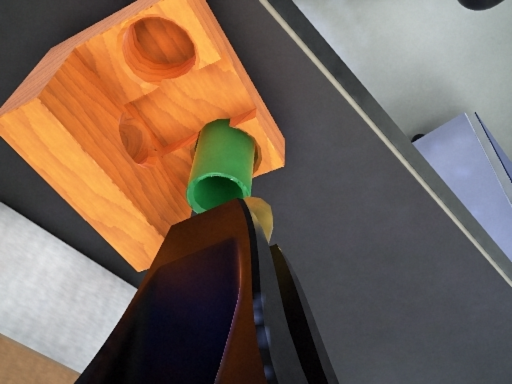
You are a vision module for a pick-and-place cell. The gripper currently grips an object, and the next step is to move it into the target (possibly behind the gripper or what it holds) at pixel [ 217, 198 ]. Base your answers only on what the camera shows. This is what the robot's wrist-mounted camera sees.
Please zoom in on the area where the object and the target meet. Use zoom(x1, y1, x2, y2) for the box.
zoom(140, 0, 390, 250)
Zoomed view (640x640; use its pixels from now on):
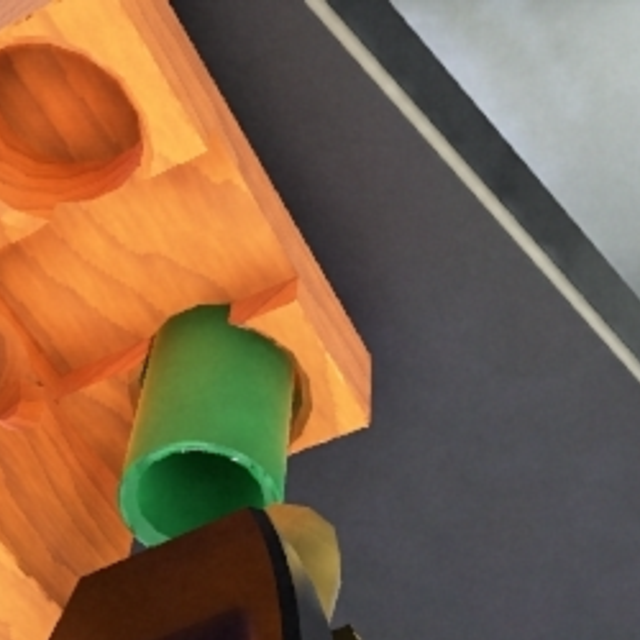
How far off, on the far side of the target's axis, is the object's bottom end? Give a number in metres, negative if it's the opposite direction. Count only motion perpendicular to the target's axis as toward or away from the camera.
-0.0069
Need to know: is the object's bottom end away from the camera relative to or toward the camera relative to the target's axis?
toward
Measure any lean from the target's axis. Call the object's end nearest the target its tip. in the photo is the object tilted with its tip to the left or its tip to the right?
right
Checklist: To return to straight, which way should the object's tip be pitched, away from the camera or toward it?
The tip should be pitched 8° away from the camera.
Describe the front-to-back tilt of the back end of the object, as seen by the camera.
Leaning away from the camera
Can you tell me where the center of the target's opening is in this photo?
(199, 507)
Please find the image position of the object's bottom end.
(295, 530)
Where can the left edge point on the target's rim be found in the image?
(128, 498)
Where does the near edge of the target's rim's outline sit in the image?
(203, 453)
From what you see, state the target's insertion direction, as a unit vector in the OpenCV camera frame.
[0.05, -0.66, 0.75]
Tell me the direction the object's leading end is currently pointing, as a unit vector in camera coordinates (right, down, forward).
[0.24, -0.72, 0.65]
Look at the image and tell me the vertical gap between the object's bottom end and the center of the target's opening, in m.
0.0090 m
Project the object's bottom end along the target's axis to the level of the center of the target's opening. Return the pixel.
(299, 471)
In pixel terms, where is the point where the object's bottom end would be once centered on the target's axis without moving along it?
(189, 565)
